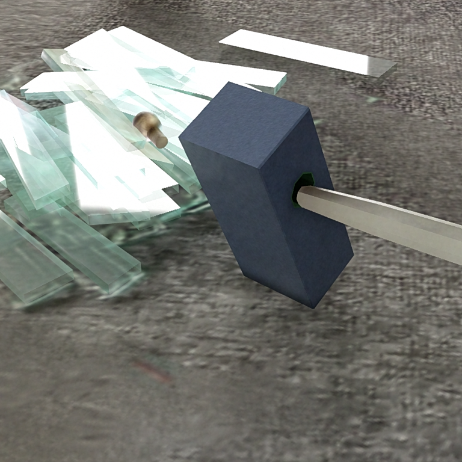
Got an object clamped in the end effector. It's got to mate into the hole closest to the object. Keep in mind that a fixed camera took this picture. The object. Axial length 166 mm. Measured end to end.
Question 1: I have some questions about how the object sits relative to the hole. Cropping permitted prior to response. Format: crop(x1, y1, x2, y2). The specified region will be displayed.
crop(270, 140, 390, 260)
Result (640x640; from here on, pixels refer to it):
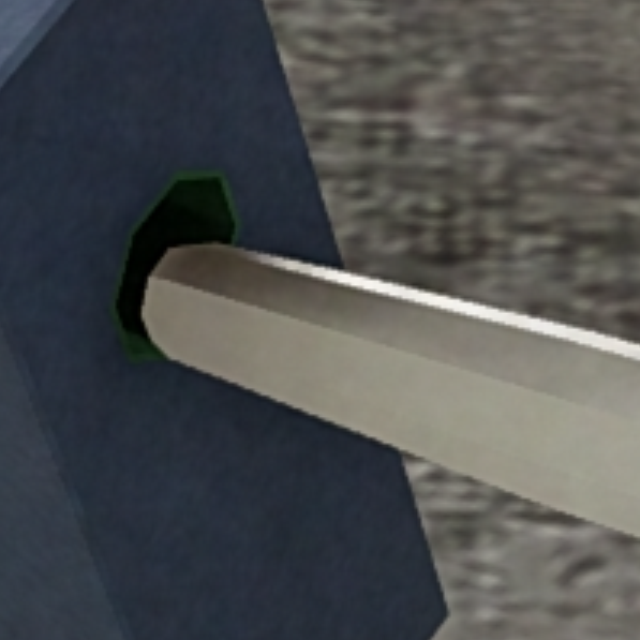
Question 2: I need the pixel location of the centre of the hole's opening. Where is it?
(176, 266)
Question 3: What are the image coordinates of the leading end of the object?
(170, 293)
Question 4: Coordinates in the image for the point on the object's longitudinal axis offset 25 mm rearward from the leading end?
(530, 405)
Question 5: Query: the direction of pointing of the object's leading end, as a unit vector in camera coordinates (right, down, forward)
[-0.77, -0.28, 0.57]
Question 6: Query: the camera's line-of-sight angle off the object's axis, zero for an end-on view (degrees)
59°
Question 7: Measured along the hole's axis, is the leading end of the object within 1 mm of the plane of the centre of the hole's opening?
yes
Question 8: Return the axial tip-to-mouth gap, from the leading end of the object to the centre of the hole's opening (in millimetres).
0.8 mm
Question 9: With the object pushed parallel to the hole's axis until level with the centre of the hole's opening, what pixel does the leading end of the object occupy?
(160, 289)
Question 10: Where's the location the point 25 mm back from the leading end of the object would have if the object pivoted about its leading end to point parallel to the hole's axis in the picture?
(521, 432)
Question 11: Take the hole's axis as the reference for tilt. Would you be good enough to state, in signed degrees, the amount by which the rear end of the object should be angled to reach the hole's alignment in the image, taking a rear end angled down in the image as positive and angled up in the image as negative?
+4°
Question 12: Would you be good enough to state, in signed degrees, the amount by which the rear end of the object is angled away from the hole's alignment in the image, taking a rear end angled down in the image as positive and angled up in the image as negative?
-4°
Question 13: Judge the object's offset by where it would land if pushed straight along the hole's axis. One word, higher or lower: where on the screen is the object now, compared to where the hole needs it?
lower
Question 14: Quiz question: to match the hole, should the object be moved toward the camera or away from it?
Away from it
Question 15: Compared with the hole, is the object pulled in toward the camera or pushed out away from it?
Pulled in
